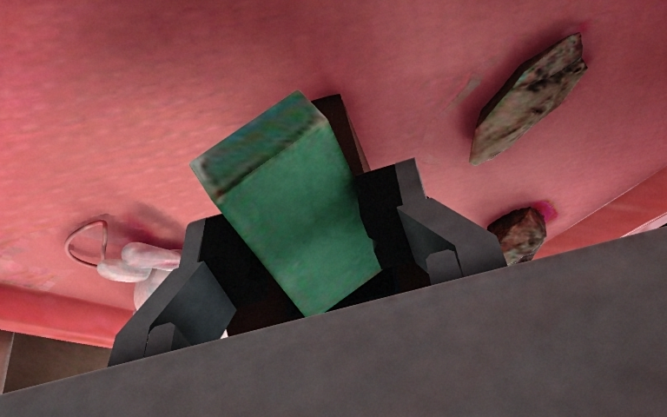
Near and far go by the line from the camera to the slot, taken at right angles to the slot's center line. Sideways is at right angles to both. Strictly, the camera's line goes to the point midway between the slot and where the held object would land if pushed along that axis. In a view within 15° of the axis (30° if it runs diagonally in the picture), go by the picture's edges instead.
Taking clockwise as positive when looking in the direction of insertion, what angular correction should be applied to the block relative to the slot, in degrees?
26.6°
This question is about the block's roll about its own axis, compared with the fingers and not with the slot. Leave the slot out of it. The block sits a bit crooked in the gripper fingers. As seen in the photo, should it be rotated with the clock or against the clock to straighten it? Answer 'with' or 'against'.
with
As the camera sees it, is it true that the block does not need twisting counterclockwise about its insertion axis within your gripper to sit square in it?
Yes
